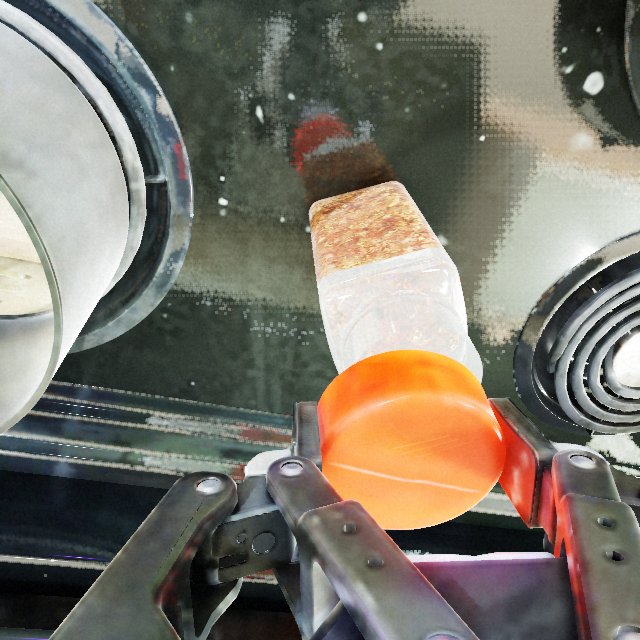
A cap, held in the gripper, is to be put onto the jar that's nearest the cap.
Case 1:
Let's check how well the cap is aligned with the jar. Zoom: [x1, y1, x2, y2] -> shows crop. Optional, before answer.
[240, 210, 570, 540]
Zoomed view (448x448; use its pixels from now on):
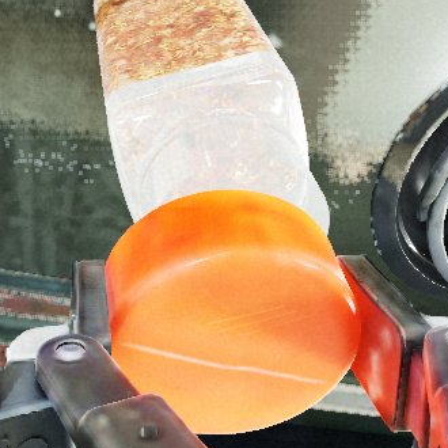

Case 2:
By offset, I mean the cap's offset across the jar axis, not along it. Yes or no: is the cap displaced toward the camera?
Yes

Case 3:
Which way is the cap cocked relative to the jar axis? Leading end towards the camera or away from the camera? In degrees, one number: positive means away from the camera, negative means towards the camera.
1
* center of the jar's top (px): [238, 236]
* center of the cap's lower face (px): [216, 283]
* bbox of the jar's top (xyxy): [147, 159, 330, 303]
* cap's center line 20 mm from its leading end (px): [232, 347]
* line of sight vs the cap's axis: 43 deg
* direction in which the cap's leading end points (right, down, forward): [-0.04, -0.52, 0.85]
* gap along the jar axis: 23.8 mm
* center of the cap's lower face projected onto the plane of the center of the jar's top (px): [199, 222]
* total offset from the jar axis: 12.4 mm
